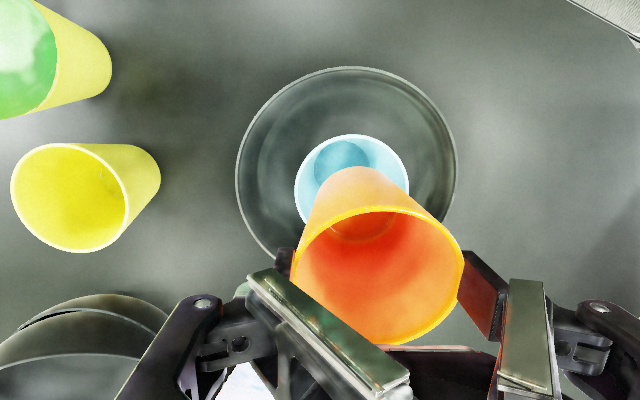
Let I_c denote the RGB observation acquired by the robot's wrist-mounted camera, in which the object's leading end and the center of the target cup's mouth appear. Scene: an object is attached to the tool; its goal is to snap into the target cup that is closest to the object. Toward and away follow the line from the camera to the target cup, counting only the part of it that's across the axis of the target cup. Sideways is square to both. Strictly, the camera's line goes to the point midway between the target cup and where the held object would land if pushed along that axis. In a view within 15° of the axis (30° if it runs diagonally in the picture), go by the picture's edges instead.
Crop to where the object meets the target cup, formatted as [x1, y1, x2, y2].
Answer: [240, 50, 500, 310]
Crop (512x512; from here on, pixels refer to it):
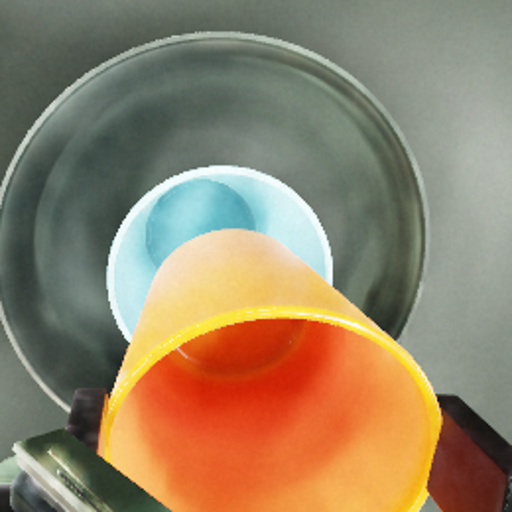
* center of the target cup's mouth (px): [220, 281]
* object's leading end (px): [229, 304]
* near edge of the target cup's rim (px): [178, 183]
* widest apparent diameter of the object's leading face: 163 px
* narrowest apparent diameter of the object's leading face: 145 px
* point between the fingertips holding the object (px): [258, 413]
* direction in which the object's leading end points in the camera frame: [-0.01, -0.42, 0.91]
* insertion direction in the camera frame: [-0.03, -0.28, 0.96]
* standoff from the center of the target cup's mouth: 8.1 mm
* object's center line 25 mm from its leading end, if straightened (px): [240, 329]
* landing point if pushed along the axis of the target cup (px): [226, 297]
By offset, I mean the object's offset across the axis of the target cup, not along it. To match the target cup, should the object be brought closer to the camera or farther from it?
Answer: Closer
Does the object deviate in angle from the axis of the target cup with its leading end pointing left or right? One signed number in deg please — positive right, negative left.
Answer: 4
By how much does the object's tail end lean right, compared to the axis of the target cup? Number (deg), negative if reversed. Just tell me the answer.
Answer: -4
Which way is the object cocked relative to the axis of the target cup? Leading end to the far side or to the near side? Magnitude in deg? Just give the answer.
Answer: 7° to the near side
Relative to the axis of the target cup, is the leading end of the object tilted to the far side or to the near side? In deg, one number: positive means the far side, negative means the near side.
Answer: -7
